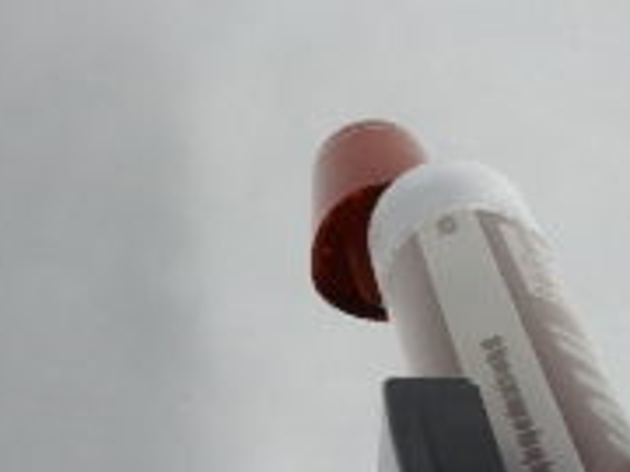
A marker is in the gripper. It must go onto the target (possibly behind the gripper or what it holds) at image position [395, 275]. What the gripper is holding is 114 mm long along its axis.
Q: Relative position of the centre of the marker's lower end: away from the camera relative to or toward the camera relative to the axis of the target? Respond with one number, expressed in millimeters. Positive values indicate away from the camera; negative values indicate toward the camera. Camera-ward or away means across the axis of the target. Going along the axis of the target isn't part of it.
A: -8
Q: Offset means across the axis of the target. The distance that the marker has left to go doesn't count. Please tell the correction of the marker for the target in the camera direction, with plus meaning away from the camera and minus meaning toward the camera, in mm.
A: +8 mm
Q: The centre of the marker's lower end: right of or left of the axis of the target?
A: Right
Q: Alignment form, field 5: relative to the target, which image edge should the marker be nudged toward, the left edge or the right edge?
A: Left edge
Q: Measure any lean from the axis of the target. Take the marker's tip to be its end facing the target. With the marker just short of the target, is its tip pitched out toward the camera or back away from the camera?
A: Back away from the camera
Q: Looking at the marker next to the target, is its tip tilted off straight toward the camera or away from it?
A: Its tip is tilted off away from the camera.
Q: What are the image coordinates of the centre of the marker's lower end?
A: [449, 235]
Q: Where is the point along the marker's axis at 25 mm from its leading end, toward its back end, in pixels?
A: [480, 317]
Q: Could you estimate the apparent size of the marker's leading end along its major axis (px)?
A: 163
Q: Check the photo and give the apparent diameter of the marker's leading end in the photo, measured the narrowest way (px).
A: 152
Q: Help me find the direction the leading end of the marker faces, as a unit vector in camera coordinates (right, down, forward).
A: [-0.03, -0.30, 0.95]
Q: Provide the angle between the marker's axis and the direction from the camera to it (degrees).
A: 20.2
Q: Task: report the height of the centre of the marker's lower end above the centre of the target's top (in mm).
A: 8
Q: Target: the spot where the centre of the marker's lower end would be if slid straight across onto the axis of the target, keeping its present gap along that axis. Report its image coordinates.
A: [404, 310]
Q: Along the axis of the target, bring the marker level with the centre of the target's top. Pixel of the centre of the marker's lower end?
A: [439, 201]
